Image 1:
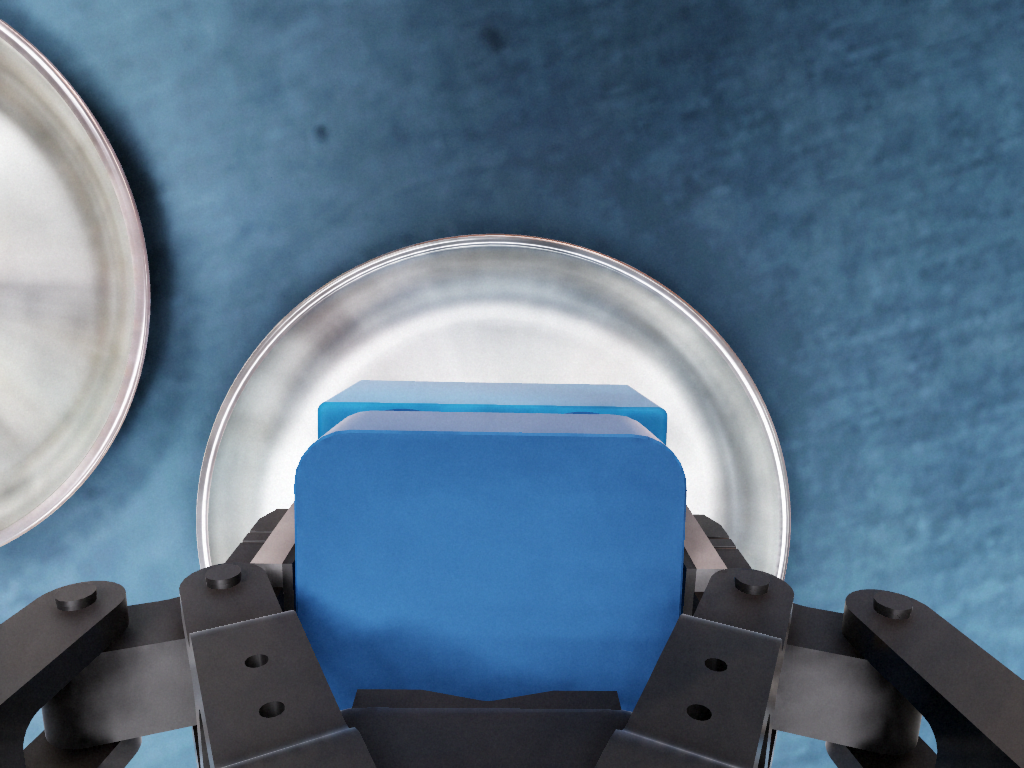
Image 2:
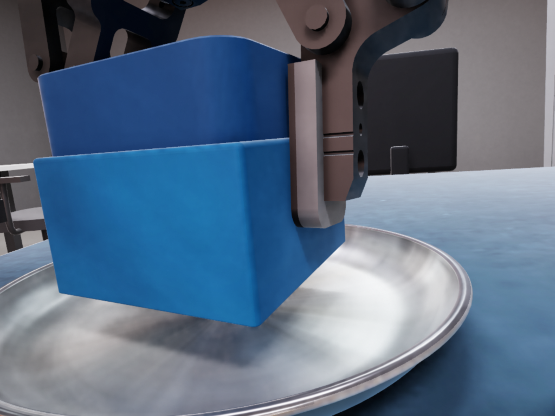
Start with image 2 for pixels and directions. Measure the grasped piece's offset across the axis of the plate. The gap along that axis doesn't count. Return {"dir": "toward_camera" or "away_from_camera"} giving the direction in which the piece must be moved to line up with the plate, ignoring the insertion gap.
{"dir": "away_from_camera"}
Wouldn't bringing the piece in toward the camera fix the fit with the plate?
No
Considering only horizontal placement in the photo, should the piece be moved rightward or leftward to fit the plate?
It should be moved rightward.
